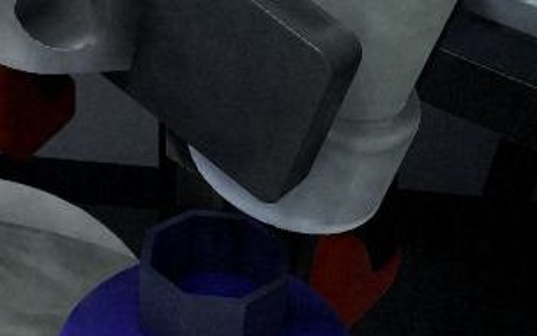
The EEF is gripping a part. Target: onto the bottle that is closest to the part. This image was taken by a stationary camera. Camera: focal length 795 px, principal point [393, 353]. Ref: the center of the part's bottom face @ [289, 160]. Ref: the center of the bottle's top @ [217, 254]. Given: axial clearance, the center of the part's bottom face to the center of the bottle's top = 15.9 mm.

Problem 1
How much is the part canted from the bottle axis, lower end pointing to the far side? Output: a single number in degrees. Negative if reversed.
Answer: 7
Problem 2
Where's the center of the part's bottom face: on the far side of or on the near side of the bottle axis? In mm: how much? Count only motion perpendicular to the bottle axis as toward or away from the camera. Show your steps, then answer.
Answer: Lower end at [289, 160], bottle at [217, 254]
Gap along the axis ≈ 15.9 mm
Pushed straight on, it lands at [278, 248]
Its miss has a component of 13.1 px to the far side
Scale that way ≈ 4.07 px/mm
Offset = 13.1 / 4.07 = 3.2 mm
Answer: far side, 3.2 mm
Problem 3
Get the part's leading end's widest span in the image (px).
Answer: 207 px
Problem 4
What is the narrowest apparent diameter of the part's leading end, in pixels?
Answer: 126 px
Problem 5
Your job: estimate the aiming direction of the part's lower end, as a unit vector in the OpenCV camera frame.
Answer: [-0.40, 0.57, 0.72]
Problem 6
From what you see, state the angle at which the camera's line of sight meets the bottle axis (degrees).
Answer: 51°
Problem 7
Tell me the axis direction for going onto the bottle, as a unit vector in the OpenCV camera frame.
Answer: [-0.20, 0.70, 0.69]
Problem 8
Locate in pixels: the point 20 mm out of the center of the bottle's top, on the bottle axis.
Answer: [224, 137]
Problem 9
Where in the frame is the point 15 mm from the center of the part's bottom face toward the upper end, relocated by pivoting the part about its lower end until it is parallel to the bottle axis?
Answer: [301, 59]
